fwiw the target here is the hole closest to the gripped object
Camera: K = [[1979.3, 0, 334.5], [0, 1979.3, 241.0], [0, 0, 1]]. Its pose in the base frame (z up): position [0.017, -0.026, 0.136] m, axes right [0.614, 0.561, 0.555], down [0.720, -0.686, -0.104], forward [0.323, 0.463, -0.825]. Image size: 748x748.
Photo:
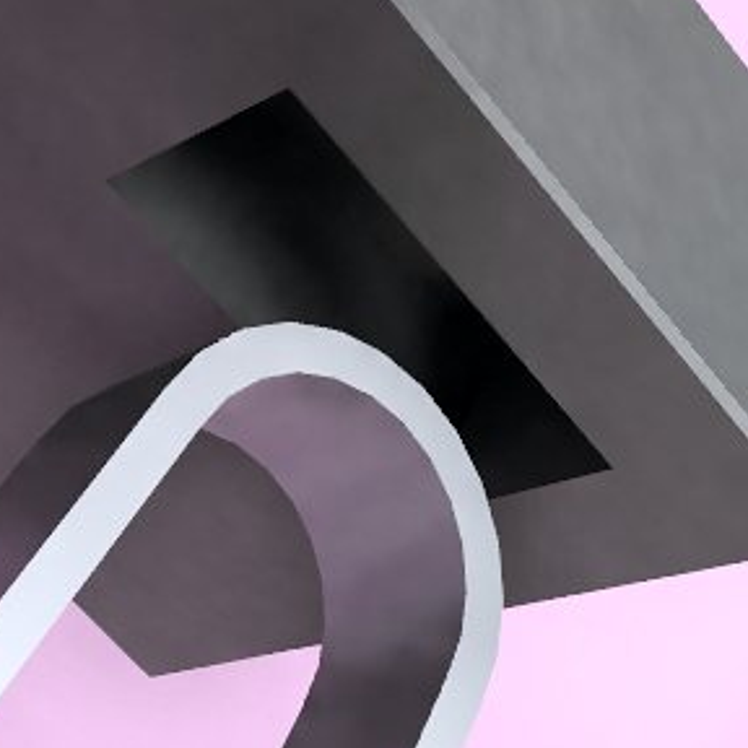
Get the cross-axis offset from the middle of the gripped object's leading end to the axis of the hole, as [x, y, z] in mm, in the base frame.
[-3.1, 0.3, 1.4]

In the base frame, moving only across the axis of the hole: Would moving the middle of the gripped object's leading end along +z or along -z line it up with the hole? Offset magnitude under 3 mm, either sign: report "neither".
neither

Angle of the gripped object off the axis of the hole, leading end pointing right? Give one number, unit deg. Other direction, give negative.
1

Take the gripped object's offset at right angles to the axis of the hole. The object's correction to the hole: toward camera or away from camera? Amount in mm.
Toward camera, 3 mm.

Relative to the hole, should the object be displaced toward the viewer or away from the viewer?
Toward the viewer

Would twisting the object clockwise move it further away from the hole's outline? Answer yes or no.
No

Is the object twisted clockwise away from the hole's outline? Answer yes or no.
No

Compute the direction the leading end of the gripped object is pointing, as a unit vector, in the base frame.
[0.01, 0.98, -0.22]

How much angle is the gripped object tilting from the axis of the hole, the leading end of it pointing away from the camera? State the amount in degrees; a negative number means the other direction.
-1

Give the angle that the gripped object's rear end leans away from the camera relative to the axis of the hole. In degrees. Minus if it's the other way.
1

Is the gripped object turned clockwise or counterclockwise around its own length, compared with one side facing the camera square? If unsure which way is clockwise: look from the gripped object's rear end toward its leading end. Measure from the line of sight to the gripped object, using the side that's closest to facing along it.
clockwise

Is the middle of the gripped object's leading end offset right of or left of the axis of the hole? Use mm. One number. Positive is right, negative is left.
2

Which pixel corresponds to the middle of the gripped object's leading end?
(353, 414)

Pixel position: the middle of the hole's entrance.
(356, 322)

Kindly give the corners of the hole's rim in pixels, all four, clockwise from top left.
(105, 180), (288, 87), (613, 468), (413, 518)

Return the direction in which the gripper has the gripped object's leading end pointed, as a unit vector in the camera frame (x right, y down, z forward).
[0.43, -0.64, 0.63]

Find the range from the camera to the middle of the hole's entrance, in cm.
9.2 cm

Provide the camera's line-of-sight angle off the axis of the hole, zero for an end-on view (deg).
52

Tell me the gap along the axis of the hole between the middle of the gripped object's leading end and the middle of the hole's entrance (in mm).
3

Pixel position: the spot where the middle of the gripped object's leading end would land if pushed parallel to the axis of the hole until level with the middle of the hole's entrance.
(375, 376)
